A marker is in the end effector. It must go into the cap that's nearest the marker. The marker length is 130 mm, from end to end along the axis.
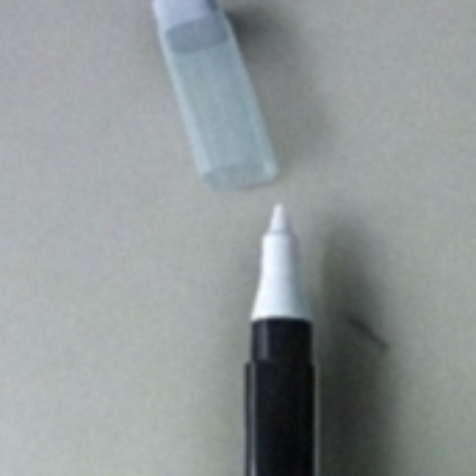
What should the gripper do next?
Swing the marker's back end 14° right, pivoting on its leading end. Shift the marker 0.0042 m left and 0.0023 m away from the camera. Then slide it straight in.
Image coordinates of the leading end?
[280, 203]
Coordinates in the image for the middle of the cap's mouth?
[240, 175]
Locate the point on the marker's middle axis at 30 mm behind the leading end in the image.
[281, 413]
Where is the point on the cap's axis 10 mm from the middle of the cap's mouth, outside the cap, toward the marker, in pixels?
[258, 237]
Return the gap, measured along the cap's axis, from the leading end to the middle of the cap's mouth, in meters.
0.0065 m
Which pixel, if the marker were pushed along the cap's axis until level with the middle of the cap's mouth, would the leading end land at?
[268, 162]
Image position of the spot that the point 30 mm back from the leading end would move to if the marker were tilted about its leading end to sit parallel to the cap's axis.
[334, 409]
